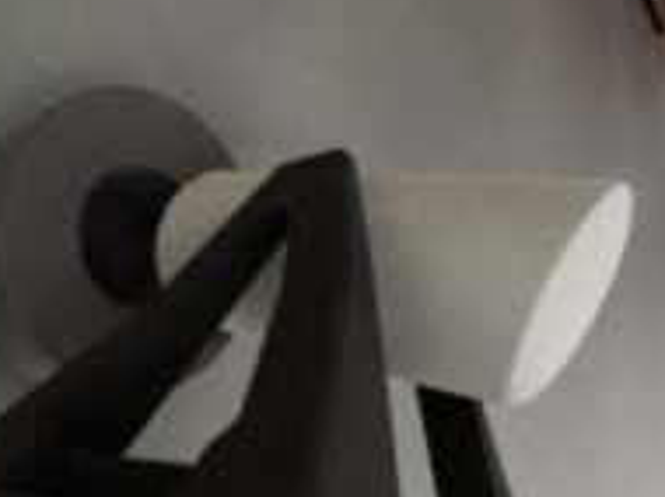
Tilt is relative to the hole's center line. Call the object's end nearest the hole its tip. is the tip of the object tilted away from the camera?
yes
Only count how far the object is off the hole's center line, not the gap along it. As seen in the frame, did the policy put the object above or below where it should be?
Below
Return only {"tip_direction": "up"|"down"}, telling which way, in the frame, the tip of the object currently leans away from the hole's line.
{"tip_direction": "up"}
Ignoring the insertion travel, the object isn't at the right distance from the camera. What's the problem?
It's too far from the camera.
